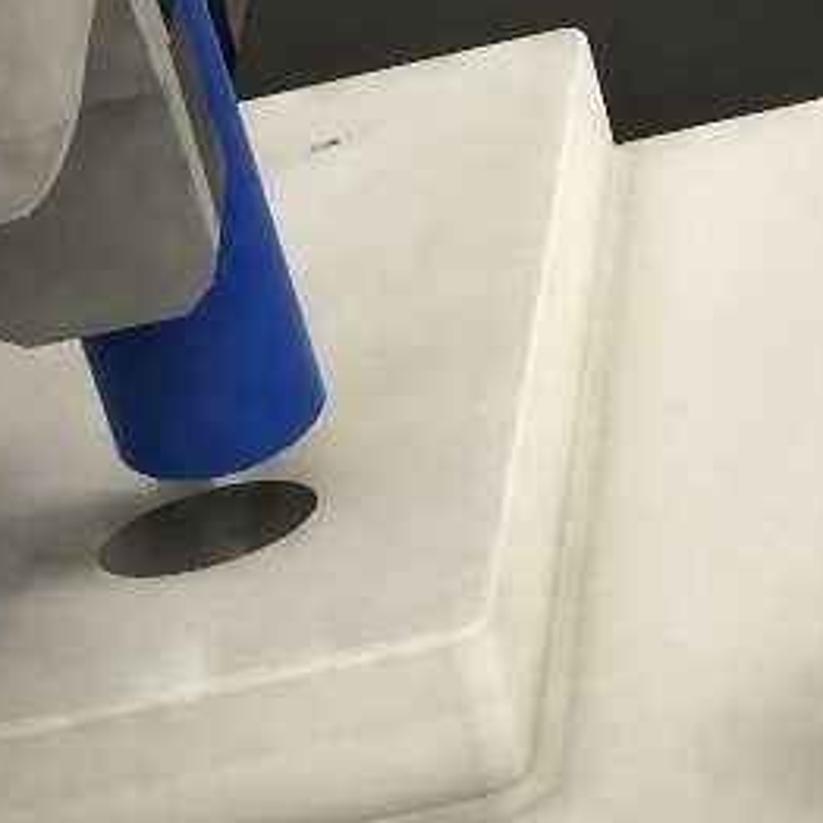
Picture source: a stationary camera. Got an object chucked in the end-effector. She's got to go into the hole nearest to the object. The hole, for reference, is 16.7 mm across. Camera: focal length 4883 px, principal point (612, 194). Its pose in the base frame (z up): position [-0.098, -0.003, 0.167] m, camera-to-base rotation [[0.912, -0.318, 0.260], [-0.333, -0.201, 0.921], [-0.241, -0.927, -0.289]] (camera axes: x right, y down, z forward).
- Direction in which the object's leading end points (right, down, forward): [0.23, 0.85, 0.48]

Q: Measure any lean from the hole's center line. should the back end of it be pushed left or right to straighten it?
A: right

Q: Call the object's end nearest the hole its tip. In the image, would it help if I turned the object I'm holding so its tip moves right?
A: No
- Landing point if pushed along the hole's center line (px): (249, 516)

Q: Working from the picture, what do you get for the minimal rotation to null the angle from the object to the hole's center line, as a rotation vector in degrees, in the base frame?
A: [-11, 4, 0]
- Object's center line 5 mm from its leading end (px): (204, 367)
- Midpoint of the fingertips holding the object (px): (132, 189)

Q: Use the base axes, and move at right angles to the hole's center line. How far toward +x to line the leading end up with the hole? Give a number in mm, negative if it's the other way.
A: -3.2
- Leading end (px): (223, 423)
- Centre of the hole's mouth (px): (206, 526)
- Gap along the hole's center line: 7.6 mm

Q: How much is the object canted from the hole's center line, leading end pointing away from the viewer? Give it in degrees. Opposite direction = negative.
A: 12

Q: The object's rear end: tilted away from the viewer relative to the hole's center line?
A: No

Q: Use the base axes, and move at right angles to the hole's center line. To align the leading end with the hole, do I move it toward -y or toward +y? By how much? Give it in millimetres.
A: +y, 1.0 mm
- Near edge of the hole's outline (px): (216, 563)
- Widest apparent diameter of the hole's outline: 226 px
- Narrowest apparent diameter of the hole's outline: 74 px

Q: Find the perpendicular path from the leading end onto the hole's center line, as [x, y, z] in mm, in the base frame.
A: [-3.2, 1.0, 0.0]
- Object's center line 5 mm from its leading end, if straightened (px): (205, 361)

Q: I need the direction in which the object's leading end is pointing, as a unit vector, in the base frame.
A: [0.06, 0.19, -0.98]

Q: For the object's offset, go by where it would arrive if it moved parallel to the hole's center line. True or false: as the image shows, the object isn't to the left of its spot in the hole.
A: True

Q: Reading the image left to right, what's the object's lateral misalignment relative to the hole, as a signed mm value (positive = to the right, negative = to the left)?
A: +3.3 mm
